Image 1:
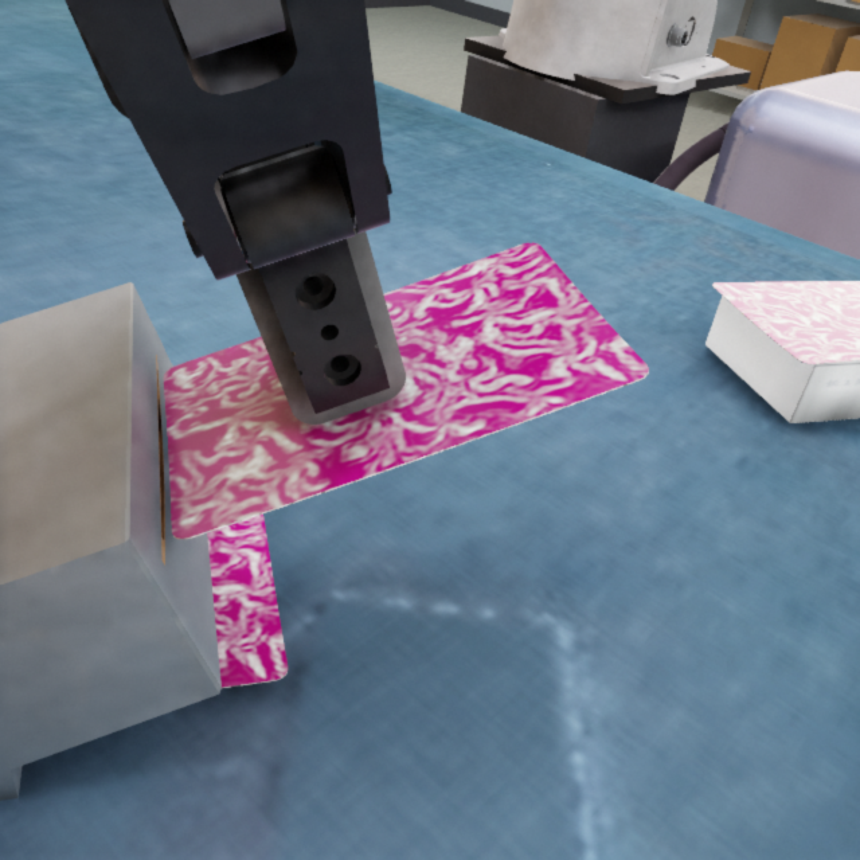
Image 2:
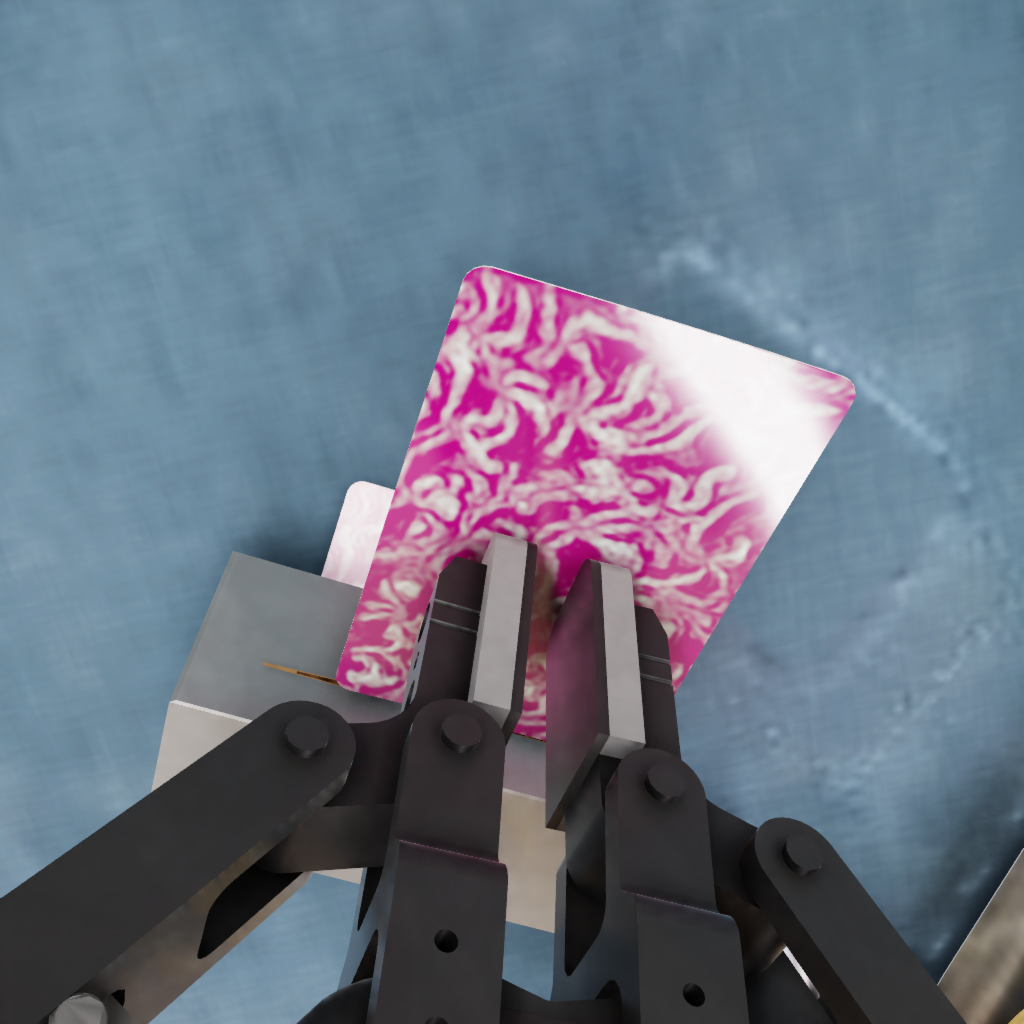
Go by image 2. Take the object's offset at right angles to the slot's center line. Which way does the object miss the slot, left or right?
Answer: right
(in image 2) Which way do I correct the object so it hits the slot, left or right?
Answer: left
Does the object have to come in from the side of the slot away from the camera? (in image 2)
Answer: No
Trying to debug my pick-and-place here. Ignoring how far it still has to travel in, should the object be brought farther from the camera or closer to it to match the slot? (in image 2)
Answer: Farther
